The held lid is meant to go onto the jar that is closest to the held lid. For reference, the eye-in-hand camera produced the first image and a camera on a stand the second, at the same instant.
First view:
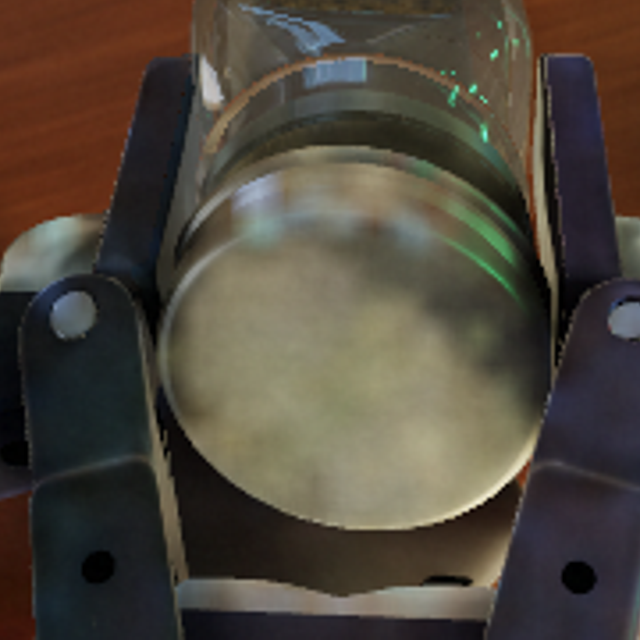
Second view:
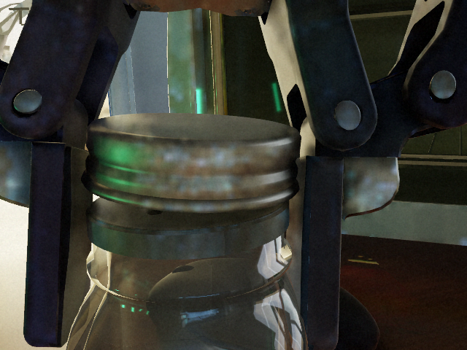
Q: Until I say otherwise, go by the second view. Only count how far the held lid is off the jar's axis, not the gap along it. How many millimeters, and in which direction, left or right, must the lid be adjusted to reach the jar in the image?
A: 0.8 mm, left
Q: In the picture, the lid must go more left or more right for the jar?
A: More left
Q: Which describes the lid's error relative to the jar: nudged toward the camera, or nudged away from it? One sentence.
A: It's nudged away from the camera.
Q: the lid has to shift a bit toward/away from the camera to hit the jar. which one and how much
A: toward, 4.5 mm
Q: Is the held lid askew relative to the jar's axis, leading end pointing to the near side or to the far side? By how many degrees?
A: far side, 1.5°
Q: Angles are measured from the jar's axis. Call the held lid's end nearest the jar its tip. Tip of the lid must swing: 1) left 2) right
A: 2
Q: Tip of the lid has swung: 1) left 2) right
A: 1
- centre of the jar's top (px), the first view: (364, 267)
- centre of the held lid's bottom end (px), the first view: (362, 312)
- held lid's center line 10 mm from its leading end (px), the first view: (358, 370)
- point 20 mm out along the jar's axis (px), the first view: (371, 387)
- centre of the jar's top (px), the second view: (188, 197)
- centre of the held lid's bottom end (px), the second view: (190, 180)
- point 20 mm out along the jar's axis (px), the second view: (181, 99)
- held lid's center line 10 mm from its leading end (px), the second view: (191, 134)
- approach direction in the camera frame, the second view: [0.05, 0.98, 0.20]
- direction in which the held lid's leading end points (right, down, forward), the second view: [-0.04, 0.97, 0.22]
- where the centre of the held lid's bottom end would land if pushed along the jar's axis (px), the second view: (191, 192)
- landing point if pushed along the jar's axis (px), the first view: (361, 298)
